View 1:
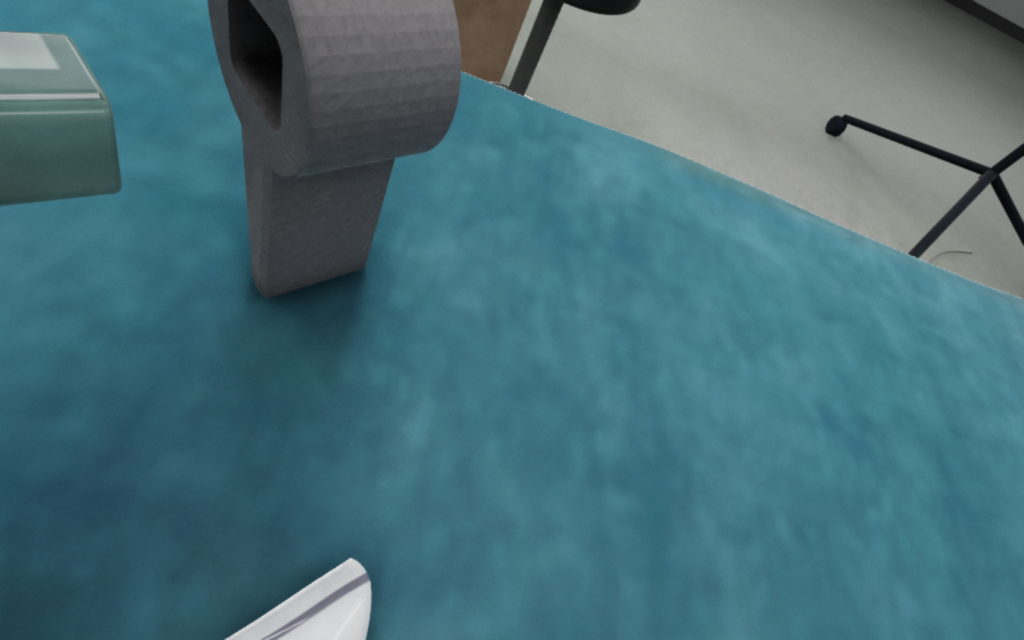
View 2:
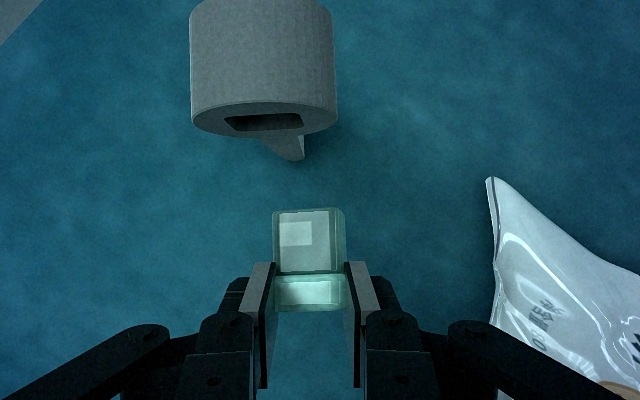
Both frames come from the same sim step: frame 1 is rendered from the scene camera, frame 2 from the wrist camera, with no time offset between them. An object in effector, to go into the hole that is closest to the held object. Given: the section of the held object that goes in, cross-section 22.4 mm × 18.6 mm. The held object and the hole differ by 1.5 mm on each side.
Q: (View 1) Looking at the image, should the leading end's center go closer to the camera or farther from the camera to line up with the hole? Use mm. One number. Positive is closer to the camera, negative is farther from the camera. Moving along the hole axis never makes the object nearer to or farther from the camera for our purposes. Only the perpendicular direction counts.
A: -11.9
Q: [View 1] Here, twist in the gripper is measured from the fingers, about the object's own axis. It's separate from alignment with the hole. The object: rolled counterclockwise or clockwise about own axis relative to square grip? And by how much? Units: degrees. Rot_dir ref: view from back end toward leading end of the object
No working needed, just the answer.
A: Counterclockwise, 10.5 deg
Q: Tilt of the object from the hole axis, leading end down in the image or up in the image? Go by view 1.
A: Down
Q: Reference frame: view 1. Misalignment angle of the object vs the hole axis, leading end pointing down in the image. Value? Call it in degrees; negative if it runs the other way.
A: 4.6
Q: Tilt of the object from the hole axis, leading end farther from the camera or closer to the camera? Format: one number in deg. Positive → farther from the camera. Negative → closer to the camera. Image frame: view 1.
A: 3.3
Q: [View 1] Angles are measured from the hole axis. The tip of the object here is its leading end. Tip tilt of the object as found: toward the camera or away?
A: As found, the tip is tilted 3.3° away from the camera.
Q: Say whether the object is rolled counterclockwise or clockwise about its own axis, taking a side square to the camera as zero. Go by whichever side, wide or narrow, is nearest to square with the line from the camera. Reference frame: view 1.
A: Clockwise
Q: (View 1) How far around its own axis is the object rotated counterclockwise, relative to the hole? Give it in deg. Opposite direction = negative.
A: 5.2
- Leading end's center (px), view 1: (96, 115)
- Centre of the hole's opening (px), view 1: (254, 57)
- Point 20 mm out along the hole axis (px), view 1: (146, 64)
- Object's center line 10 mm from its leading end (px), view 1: (20, 117)
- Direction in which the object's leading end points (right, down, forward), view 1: [0.71, -0.27, 0.65]
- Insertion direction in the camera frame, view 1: [0.75, -0.33, 0.57]
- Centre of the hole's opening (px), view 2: (265, 122)
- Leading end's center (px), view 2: (309, 212)
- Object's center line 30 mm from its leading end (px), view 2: (312, 303)
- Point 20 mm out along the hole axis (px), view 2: (267, 180)
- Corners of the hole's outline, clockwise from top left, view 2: (220, 117), (298, 112), (305, 127), (237, 132)
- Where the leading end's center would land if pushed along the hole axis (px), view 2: (305, 119)
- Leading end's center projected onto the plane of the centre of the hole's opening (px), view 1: (284, 95)
